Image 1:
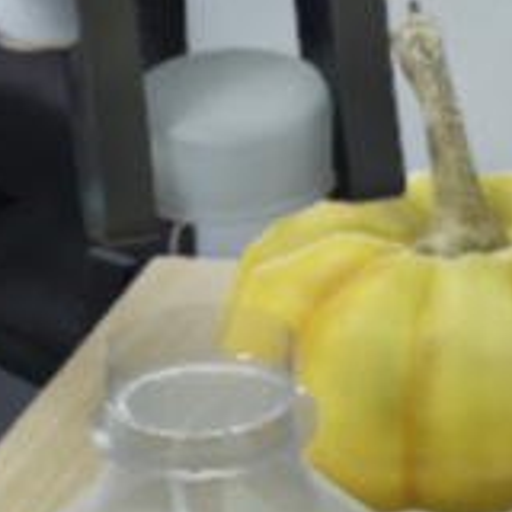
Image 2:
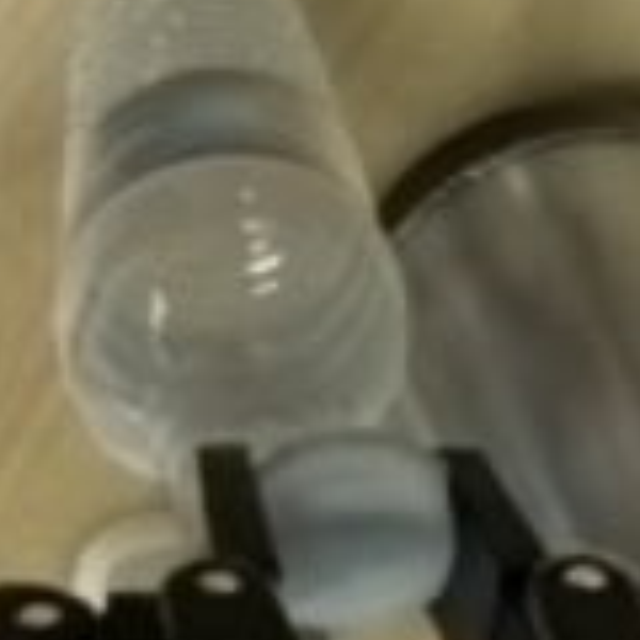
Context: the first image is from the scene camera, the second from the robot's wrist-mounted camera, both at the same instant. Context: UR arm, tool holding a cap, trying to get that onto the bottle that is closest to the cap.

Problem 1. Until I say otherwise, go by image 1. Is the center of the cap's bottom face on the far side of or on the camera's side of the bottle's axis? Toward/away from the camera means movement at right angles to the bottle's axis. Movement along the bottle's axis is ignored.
Far side
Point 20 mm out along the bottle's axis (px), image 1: (193, 252)
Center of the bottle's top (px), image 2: (253, 485)
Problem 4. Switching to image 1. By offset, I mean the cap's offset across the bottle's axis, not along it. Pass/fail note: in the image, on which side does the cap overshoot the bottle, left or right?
Right
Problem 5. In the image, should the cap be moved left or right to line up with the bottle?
Left
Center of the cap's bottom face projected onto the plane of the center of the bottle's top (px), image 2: (321, 393)
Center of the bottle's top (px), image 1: (200, 391)
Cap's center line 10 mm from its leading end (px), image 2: (353, 561)
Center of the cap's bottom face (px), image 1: (230, 172)
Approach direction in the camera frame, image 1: [0.11, 0.87, 0.49]
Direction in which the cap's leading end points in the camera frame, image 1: [0.11, 0.78, 0.61]
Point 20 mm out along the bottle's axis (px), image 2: (265, 578)
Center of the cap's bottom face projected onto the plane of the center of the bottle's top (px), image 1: (236, 328)
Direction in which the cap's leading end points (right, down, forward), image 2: [0.01, -0.74, 0.67]
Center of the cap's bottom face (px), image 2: (344, 500)
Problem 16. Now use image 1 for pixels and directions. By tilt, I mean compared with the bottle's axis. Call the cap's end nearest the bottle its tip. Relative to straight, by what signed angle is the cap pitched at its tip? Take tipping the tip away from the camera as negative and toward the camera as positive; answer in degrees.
-8.6°
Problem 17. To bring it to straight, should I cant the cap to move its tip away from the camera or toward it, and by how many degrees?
Tip toward the camera, 8.6°
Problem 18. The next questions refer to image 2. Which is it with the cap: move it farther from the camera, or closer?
Move it farther from the camera, 16 mm.
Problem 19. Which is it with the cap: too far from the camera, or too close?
Too close to the camera, 16 mm.
